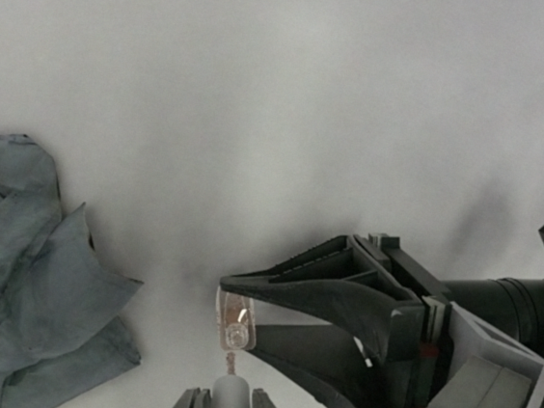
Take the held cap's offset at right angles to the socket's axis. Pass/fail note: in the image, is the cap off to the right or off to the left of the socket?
Off to the left
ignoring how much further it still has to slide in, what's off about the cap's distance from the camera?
it's too close
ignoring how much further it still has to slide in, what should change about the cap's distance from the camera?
make it farther
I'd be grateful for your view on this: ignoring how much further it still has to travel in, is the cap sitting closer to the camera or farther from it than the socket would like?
closer
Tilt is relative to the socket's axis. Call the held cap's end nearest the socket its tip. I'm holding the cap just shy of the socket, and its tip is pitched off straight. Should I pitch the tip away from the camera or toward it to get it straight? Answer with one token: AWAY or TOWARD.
AWAY
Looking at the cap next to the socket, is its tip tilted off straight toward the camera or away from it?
Its tip is tilted off toward the camera.
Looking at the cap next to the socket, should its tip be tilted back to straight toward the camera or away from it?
Its tip should be tilted back away from the camera.
